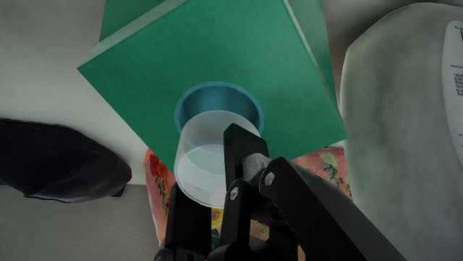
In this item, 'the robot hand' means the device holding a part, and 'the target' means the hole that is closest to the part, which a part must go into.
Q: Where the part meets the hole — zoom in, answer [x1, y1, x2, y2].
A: [120, 50, 280, 210]
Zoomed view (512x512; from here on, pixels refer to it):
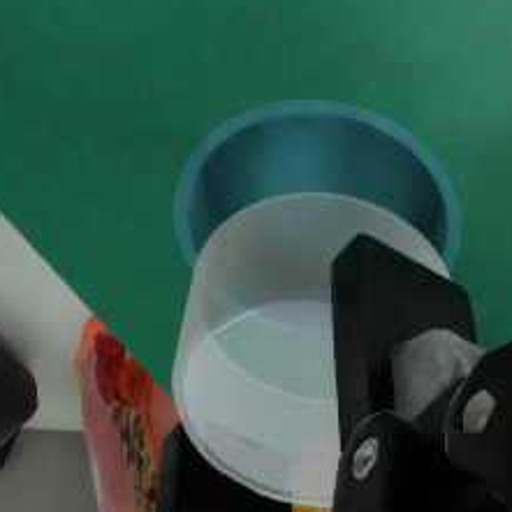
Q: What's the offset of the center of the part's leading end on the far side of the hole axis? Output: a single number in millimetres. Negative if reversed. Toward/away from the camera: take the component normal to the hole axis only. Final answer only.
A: 4.6
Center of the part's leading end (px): [323, 304]
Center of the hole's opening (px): [317, 228]
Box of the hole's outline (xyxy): [187, 112, 447, 328]
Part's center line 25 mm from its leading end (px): [310, 404]
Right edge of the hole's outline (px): [448, 243]
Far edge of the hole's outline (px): [306, 328]
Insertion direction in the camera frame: [0.04, -0.60, 0.80]
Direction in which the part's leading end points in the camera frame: [0.06, -0.58, 0.81]
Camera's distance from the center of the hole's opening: 20.0 cm
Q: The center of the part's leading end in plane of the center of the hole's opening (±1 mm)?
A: No
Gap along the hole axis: 15.5 mm
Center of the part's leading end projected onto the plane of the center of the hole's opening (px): [329, 250]
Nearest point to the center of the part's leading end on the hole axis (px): [311, 281]
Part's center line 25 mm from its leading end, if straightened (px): [312, 407]
